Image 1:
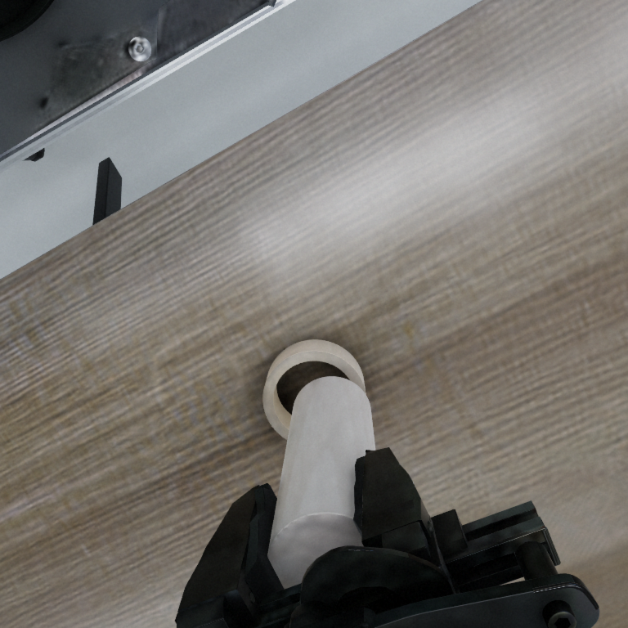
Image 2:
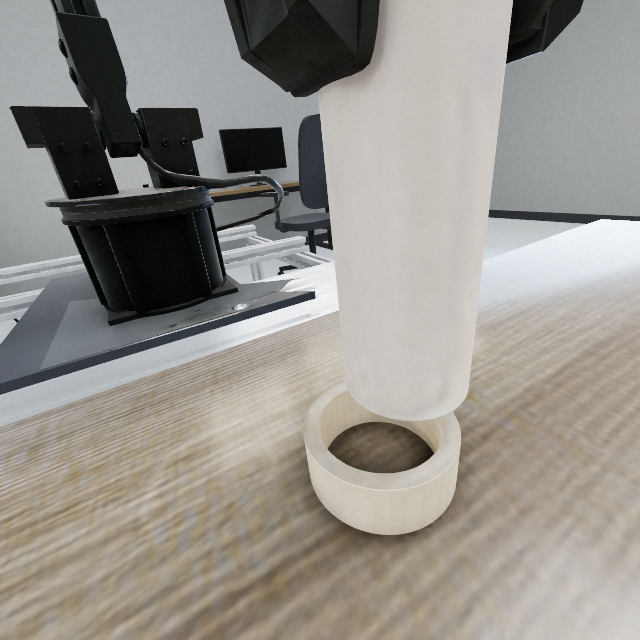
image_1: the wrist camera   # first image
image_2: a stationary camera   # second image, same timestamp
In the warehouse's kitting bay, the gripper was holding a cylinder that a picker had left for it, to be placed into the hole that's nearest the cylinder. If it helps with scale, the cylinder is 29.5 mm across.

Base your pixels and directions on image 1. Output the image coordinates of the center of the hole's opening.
(314, 400)
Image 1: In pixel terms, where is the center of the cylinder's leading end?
(331, 412)
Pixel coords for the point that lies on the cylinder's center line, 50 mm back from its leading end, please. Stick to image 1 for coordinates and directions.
(329, 479)
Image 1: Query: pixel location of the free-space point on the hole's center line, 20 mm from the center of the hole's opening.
(313, 420)
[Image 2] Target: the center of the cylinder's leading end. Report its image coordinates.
(404, 379)
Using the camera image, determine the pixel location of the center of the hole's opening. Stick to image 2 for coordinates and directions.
(378, 420)
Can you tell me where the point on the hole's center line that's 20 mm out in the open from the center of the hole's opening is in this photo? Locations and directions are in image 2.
(376, 357)
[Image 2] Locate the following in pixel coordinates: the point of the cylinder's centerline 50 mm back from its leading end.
(405, 160)
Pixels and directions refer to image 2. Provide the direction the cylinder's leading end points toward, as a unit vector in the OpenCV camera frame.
[0.11, 0.89, 0.44]
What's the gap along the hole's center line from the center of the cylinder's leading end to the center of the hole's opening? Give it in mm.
12.5 mm
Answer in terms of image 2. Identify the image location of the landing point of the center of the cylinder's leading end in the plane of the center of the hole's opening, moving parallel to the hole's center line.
(403, 417)
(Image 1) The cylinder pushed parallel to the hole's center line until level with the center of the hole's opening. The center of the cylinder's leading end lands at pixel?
(331, 400)
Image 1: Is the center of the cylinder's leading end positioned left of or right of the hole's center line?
right
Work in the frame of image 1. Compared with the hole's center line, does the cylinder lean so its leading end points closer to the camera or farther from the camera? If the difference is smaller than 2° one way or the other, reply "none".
none
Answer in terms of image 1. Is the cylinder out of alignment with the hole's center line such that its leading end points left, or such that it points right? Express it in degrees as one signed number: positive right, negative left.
1
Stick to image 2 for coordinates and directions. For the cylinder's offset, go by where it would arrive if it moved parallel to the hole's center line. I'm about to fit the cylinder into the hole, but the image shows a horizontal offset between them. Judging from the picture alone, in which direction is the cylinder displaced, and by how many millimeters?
Right, 6.6 mm.
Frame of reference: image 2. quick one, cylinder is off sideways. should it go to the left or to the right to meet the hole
to the left
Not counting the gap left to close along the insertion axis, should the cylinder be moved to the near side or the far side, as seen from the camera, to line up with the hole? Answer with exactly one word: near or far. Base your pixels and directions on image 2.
near
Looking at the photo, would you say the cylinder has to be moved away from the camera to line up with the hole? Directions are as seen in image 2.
No
